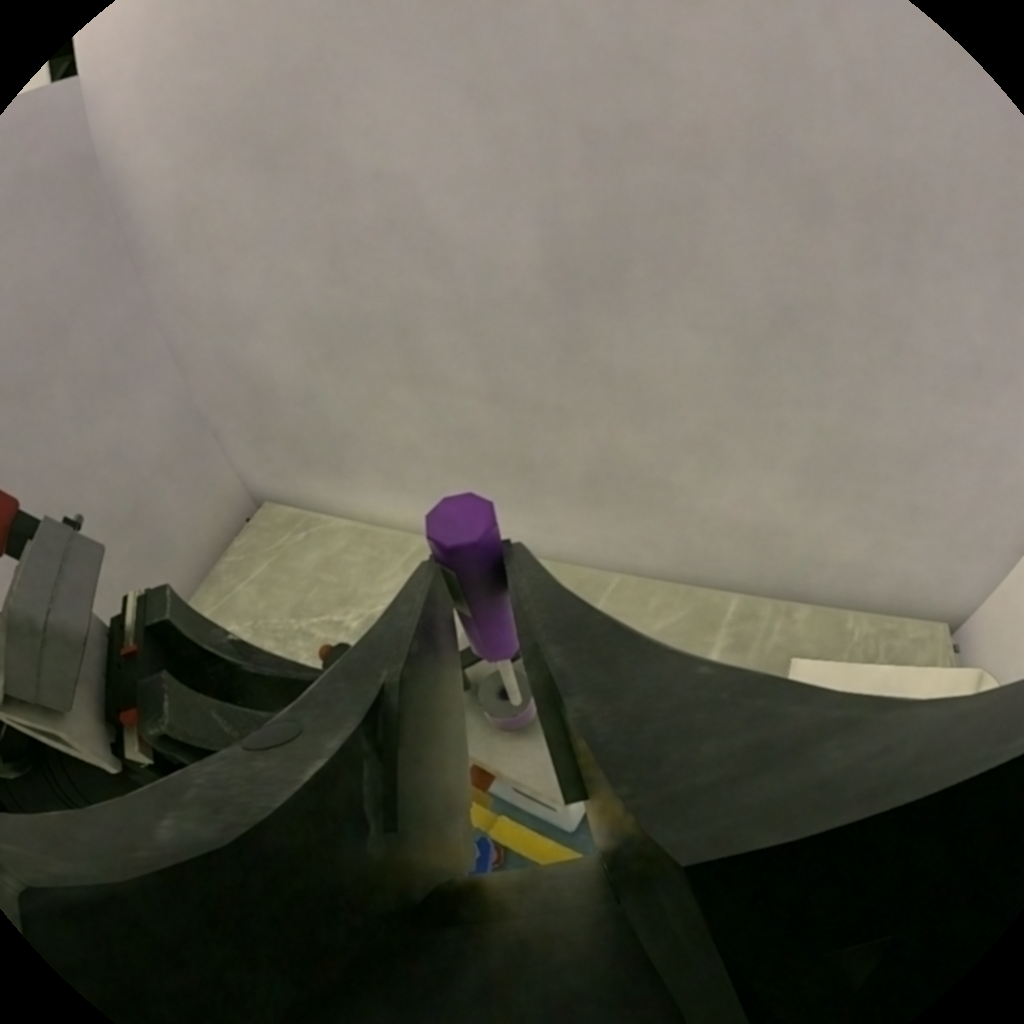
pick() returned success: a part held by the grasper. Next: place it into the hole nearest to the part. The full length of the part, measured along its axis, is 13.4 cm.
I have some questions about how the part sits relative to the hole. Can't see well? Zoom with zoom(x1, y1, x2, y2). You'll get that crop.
zoom(480, 660, 580, 760)
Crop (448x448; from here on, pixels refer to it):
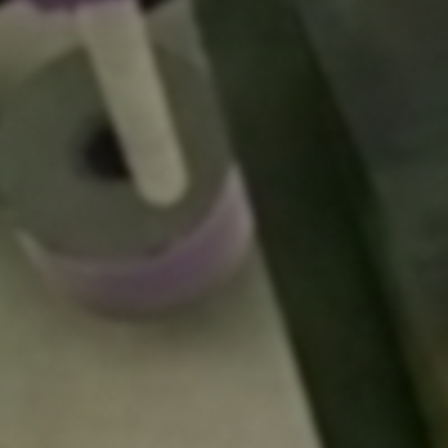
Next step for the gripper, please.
Tilt the part's rear end 2.7 deg to the far side, pivoting on its leading end. Shift the part 4 mm left and 11 mm to the far side. Then push it straight in.
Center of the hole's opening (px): (111, 148)
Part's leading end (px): (165, 192)
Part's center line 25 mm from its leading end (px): (140, 113)
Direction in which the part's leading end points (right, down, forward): [0.11, 0.67, 0.73]
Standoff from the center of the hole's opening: 8 mm
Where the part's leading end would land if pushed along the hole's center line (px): (174, 218)
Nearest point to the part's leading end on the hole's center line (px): (100, 120)
